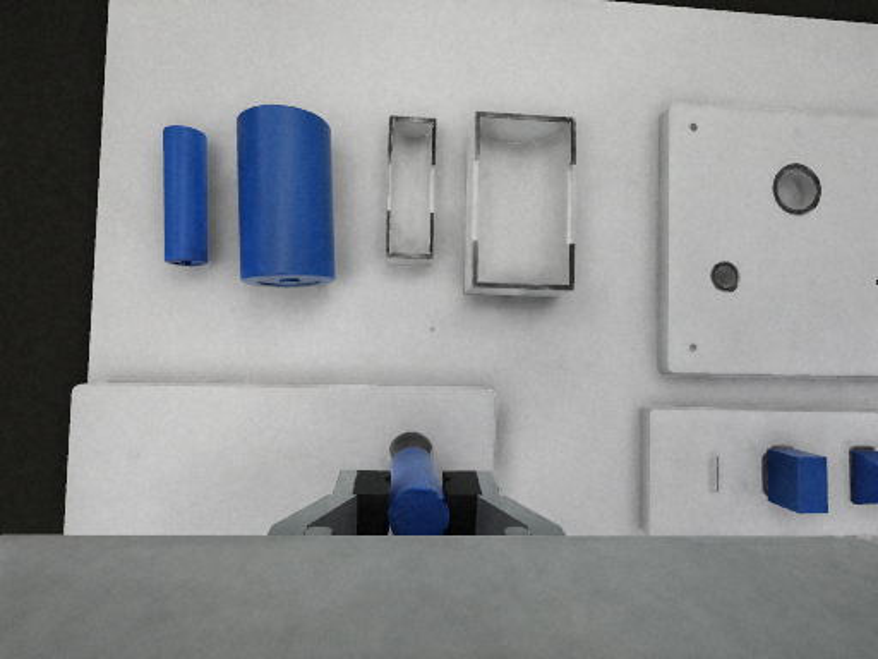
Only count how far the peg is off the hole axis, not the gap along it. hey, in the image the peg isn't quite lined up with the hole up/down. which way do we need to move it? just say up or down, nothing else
up

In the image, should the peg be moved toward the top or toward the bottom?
Top
